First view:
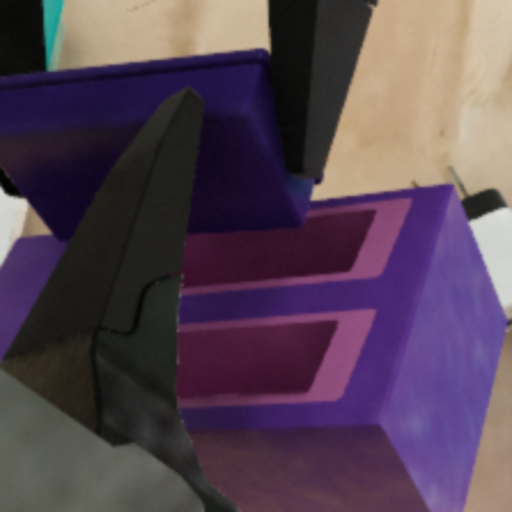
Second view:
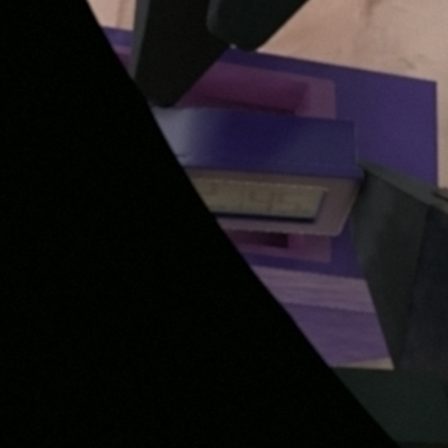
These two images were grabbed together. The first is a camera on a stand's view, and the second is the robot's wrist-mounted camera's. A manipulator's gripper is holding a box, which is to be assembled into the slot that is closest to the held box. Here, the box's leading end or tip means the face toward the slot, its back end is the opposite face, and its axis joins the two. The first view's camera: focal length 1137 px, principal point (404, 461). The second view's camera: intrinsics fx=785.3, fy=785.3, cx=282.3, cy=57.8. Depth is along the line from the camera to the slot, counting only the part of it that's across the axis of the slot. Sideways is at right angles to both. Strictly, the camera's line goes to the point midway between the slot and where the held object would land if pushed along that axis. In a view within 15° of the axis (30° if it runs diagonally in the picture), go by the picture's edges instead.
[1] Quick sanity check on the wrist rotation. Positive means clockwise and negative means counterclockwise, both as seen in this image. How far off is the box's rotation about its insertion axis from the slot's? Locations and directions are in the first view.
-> -2°
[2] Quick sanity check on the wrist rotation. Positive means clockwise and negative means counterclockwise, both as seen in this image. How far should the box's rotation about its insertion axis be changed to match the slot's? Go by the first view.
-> 2°
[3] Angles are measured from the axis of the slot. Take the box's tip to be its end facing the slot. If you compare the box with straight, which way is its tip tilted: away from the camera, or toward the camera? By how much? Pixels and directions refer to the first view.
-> Away from the camera, 9 degrees
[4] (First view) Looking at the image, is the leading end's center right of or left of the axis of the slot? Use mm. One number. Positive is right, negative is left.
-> -4.1
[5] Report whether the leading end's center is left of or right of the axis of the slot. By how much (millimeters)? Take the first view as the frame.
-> Left, 4.1 mm
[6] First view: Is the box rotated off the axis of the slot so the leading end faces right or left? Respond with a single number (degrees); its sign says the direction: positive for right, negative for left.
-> -1
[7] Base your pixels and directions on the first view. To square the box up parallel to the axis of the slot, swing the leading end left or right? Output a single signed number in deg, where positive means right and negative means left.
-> 1
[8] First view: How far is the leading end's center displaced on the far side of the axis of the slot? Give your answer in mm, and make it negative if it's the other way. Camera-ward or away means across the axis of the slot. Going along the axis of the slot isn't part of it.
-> 5.5
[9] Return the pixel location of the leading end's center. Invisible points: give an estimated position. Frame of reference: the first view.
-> (188, 212)
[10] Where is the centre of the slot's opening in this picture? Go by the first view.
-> (237, 253)
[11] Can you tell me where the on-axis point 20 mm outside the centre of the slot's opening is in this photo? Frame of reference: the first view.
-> (191, 179)
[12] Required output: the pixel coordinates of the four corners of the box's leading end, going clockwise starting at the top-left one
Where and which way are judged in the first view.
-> (78, 193), (326, 175), (311, 233), (57, 247)
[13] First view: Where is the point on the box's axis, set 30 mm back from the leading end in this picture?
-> (120, 100)
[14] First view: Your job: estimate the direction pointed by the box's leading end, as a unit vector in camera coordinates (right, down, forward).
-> [0.26, 0.50, 0.83]
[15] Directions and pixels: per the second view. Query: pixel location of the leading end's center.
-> (222, 199)
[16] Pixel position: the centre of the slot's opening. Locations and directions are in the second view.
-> (191, 202)
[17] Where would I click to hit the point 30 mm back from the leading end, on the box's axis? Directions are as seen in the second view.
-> (227, 142)
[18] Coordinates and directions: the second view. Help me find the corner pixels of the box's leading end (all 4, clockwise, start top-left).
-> (108, 164), (336, 180), (337, 235), (98, 220)
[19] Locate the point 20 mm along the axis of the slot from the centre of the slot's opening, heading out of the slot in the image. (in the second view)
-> (200, 177)
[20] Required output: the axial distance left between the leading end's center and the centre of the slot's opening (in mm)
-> 10.8 mm
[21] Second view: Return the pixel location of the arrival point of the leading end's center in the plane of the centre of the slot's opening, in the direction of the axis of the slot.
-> (216, 211)
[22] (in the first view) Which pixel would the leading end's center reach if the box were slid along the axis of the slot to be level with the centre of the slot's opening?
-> (212, 250)
